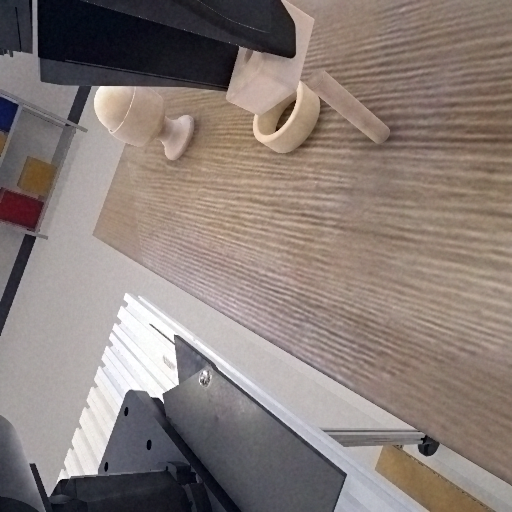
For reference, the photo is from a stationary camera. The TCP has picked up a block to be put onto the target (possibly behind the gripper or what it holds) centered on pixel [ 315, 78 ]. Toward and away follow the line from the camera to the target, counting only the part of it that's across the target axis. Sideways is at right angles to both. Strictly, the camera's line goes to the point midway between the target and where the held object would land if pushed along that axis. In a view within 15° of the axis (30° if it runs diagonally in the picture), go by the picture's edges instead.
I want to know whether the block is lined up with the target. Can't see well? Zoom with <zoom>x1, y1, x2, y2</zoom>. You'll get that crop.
<zoom>200, 0, 350, 150</zoom>
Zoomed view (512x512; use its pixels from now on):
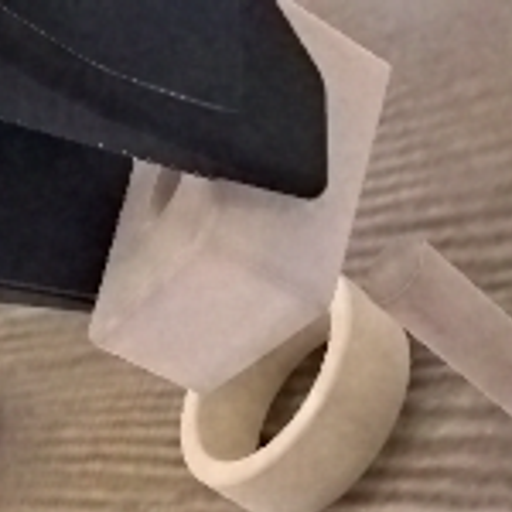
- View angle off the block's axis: 71.0°
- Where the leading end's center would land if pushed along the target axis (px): (368, 307)
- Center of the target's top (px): (393, 266)
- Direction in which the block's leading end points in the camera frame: [0.86, 0.28, 0.42]
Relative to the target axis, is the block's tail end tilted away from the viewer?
Yes
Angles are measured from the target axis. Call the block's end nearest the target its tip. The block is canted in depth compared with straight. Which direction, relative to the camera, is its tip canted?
Toward the camera
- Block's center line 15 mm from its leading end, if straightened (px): (191, 166)
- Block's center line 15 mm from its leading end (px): (173, 179)
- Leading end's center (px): (289, 244)
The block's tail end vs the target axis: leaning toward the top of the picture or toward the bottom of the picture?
Down
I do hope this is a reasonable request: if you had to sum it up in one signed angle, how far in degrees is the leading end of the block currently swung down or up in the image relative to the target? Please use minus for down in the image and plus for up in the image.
+8.5°
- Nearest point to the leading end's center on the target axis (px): (315, 201)
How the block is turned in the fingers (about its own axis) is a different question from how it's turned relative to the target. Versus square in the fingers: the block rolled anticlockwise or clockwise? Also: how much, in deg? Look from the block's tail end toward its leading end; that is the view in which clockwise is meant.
Clockwise, 0.5°
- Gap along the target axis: 13.4 mm
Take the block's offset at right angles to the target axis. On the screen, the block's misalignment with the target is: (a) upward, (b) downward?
(b) downward
